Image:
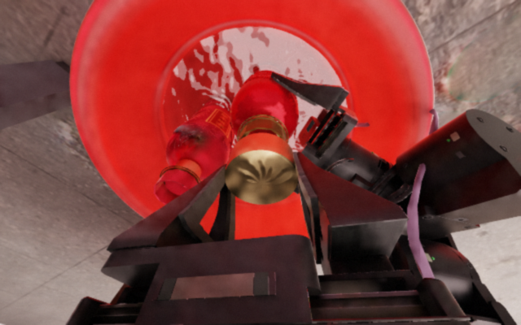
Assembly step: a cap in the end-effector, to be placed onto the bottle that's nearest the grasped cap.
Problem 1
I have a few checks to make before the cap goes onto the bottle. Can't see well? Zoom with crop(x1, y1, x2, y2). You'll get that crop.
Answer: crop(210, 90, 320, 200)
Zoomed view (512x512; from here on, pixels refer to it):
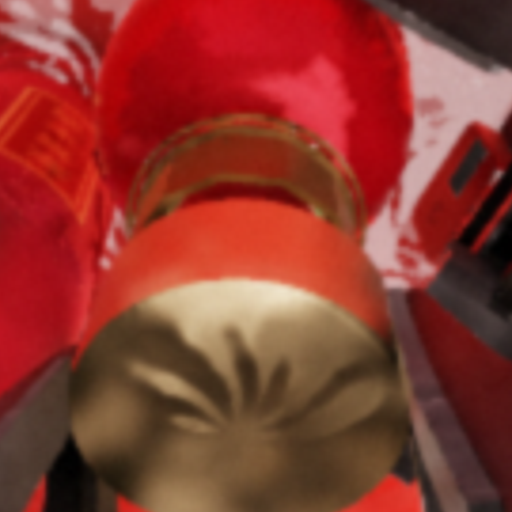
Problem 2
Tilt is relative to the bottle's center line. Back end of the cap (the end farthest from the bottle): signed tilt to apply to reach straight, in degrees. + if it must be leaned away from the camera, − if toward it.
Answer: -2.9°
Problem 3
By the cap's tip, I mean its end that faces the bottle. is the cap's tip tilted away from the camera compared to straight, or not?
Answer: no
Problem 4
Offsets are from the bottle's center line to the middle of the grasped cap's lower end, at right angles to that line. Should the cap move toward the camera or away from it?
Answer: away
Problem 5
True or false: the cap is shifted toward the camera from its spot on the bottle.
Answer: True
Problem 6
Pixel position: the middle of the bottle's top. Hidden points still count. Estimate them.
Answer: (242, 281)
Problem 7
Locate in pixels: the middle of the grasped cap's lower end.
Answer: (242, 329)
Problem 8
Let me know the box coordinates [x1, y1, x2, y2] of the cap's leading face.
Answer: [95, 197, 391, 436]
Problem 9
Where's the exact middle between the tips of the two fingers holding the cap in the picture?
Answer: (243, 345)
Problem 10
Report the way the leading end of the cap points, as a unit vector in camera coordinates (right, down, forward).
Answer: [0.03, -0.61, 0.79]
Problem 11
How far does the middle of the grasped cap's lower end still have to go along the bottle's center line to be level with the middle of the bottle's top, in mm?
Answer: 18 mm
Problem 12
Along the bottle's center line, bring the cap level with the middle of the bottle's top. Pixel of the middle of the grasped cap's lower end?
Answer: (246, 271)
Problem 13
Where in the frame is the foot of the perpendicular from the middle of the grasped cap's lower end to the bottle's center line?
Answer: (238, 339)
